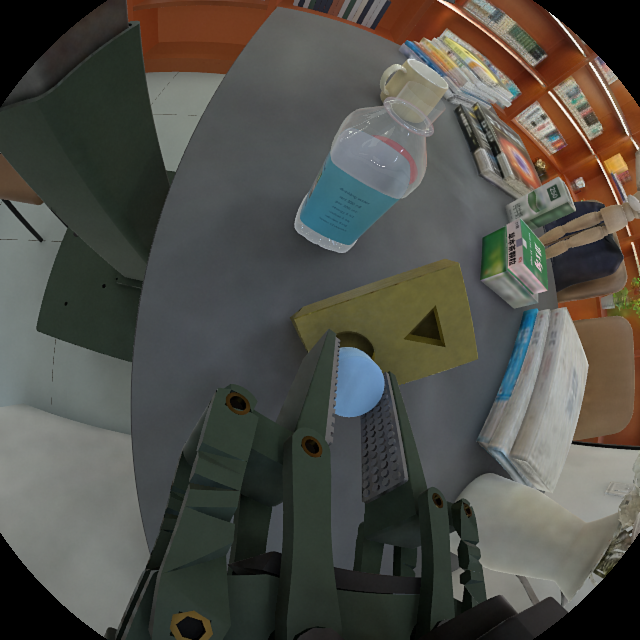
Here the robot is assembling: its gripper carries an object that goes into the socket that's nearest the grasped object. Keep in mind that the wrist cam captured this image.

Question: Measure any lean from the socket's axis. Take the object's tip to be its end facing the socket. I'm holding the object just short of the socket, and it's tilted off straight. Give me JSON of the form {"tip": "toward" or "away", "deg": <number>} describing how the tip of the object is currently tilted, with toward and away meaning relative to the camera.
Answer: {"tip": "away", "deg": 12.6}
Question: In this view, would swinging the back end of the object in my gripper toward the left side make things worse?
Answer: No
